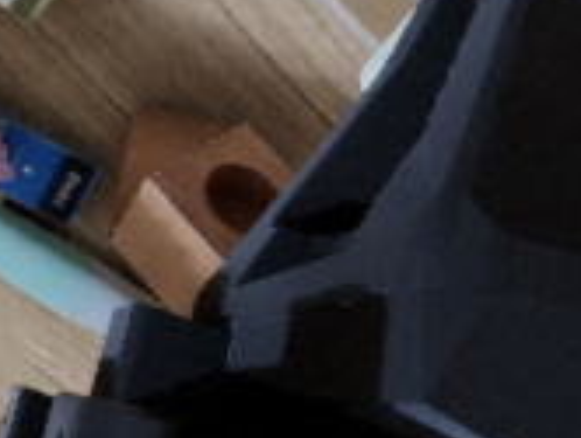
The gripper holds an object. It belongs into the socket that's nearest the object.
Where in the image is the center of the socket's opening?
(245, 199)

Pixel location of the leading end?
(396, 95)

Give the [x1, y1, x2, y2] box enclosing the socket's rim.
[204, 163, 285, 237]

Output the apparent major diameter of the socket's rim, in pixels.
90 px

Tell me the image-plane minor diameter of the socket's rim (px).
62 px

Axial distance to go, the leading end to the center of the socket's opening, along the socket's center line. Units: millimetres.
60.5 mm

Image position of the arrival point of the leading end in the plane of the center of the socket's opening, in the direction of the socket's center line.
(259, 259)

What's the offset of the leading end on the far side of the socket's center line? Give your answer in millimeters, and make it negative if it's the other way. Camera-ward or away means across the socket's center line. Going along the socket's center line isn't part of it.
-12.5

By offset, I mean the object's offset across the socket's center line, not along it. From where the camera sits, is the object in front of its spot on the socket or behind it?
in front
